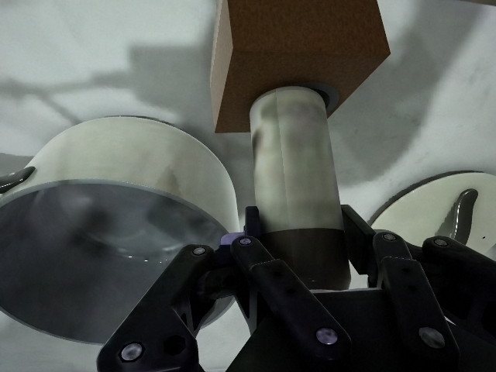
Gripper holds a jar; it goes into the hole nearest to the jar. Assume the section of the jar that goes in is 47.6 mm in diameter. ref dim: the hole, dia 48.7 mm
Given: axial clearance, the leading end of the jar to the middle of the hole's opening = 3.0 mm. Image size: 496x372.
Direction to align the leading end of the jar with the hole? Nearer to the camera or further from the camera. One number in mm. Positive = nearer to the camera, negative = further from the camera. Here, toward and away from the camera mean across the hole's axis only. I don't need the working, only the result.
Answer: -9.8
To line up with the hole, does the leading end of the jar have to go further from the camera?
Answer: yes
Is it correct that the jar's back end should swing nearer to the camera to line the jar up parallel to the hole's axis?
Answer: no
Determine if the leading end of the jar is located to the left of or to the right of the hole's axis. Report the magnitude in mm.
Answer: left, 3.9 mm
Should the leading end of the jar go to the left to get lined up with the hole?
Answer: no
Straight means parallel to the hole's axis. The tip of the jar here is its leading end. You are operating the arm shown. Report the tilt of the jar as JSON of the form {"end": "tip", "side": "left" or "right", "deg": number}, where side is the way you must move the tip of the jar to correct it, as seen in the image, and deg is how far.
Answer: {"end": "tip", "side": "left", "deg": 4}
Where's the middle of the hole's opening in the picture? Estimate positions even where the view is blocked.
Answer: [292, 108]
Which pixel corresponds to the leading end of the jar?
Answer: [286, 107]
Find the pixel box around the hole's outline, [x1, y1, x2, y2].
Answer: [256, 88, 330, 125]
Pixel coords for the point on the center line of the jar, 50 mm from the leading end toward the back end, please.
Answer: [292, 182]
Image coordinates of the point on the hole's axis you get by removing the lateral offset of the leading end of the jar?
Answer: [293, 112]
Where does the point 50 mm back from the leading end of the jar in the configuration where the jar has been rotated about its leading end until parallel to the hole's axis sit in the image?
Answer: [298, 184]
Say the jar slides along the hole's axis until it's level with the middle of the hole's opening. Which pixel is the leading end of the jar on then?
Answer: [285, 103]
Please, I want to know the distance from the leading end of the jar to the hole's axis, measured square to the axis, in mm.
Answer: 10.5 mm
